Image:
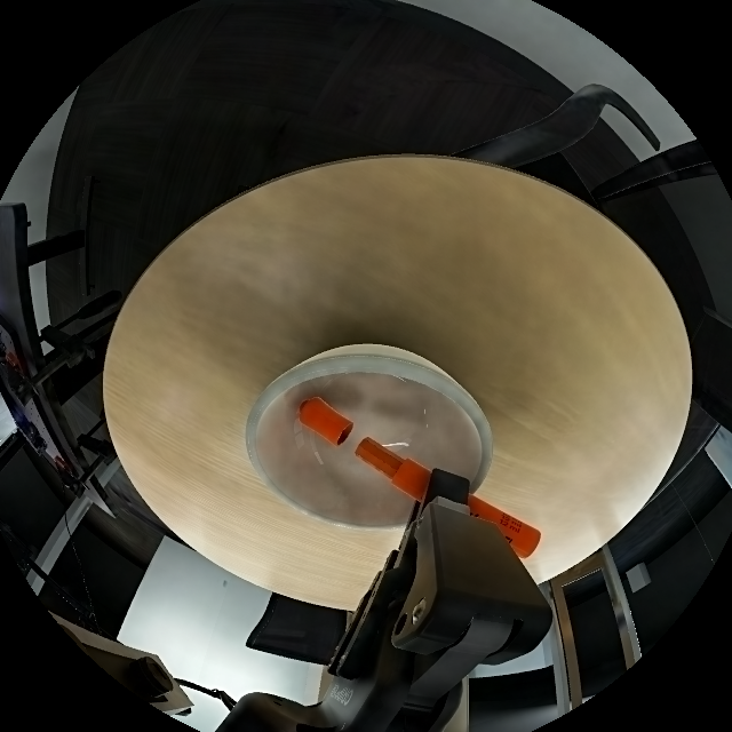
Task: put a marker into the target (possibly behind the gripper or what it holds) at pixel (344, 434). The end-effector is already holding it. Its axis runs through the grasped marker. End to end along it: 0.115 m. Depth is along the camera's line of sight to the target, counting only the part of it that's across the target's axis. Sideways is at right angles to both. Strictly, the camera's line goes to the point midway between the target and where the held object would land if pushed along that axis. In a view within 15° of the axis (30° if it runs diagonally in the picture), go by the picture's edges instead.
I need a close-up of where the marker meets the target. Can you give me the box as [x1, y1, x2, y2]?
[310, 370, 430, 490]
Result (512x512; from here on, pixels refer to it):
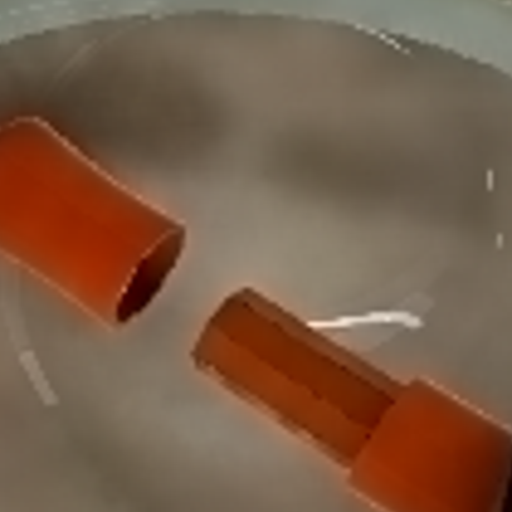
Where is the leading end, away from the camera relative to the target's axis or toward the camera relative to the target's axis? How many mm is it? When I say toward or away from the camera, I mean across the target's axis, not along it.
Hard to tell from this view: somewhere between 6 mm toward and 6 mm away. A closer look or another angle would help.
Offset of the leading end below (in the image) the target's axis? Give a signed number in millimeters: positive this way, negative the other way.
0
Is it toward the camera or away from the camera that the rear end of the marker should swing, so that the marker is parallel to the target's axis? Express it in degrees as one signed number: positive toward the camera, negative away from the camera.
-7
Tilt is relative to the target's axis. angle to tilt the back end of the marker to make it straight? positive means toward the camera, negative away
-7°
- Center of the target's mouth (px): (149, 277)
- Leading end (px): (222, 327)
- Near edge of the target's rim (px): (137, 269)
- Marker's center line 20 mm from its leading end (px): (340, 405)
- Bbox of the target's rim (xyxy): [115, 232, 181, 322]
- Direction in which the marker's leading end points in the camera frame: [-0.79, -0.43, 0.44]
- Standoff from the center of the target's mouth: 12 mm
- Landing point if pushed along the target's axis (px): (154, 281)
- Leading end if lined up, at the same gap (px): (218, 323)
